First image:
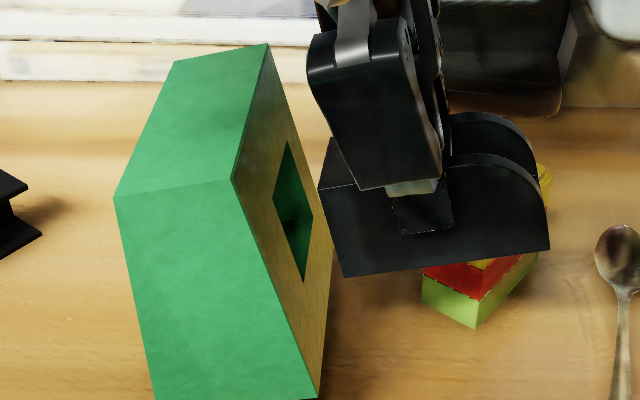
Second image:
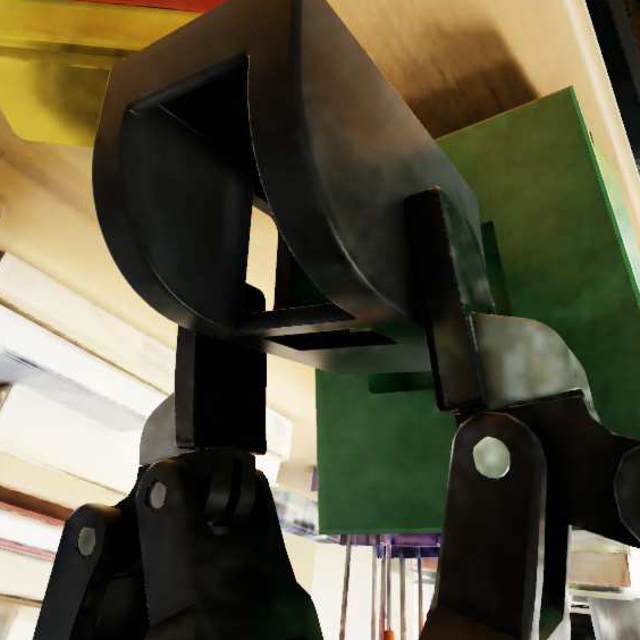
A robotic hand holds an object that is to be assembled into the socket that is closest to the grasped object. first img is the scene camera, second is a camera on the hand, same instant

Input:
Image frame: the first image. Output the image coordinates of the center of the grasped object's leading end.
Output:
(335, 204)
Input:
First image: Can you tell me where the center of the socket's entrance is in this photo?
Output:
(294, 208)
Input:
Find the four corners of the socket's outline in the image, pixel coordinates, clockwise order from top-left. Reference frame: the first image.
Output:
(285, 133), (313, 217), (304, 285), (272, 199)
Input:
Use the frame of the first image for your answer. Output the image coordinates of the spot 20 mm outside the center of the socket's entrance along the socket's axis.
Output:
(340, 201)
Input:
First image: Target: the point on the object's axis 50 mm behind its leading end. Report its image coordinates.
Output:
(456, 187)
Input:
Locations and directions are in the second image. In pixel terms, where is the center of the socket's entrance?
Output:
(430, 311)
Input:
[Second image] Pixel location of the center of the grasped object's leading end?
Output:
(406, 291)
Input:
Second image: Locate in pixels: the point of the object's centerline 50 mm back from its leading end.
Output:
(298, 211)
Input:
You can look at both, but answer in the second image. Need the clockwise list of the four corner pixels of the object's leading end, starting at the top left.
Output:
(336, 233), (477, 195), (499, 366), (335, 384)
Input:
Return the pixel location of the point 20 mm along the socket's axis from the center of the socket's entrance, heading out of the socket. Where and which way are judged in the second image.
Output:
(400, 290)
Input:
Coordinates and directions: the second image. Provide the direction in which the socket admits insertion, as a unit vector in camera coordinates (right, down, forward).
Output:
[0.55, 0.37, 0.75]
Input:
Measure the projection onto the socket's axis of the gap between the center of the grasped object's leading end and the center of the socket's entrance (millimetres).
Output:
17.7 mm
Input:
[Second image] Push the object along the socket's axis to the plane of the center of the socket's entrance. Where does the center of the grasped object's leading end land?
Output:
(433, 309)
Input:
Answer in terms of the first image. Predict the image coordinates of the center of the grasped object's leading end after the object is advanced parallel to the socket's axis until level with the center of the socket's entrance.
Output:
(294, 210)
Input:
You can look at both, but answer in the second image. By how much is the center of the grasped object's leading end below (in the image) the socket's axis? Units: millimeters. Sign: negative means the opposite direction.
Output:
-0.2
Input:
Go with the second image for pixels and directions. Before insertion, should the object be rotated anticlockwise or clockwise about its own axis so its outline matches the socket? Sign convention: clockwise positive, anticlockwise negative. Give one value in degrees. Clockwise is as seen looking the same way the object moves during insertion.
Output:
-3
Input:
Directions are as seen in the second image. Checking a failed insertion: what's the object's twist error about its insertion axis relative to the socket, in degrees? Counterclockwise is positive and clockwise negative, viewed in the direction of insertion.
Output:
-3°
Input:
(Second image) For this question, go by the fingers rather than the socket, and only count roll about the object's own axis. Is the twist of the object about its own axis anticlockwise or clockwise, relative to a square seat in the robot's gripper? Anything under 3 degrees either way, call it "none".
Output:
Clockwise
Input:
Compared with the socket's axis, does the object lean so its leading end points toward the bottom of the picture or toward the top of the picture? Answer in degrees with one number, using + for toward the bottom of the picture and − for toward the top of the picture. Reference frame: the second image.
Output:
0
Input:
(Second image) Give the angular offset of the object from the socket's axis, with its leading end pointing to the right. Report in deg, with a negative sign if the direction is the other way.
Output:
-1
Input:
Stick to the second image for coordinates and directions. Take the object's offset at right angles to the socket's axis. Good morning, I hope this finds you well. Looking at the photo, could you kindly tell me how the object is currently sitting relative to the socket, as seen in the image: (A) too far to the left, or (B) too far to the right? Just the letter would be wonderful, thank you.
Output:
B
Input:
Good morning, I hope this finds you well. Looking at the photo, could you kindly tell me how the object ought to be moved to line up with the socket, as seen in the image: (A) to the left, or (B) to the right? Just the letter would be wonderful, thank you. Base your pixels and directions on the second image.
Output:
A
